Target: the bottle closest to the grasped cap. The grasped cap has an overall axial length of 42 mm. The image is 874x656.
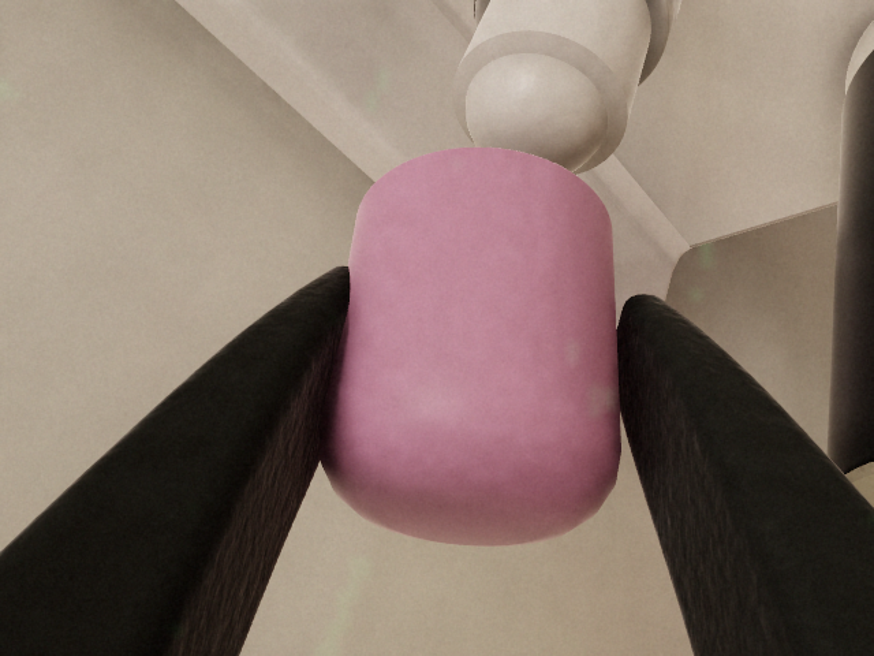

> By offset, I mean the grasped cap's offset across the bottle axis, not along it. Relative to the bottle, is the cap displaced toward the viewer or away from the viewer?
Toward the viewer
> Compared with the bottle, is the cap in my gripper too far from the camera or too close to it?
It's too close to the camera.
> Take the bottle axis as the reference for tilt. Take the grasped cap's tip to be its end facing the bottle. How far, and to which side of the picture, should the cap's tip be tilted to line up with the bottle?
13° to the right
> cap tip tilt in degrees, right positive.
-13
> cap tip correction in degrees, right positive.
13
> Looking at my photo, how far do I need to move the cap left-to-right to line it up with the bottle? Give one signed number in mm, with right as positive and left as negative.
+1 mm
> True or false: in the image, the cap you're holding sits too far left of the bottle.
True
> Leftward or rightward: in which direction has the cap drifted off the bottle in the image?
Leftward
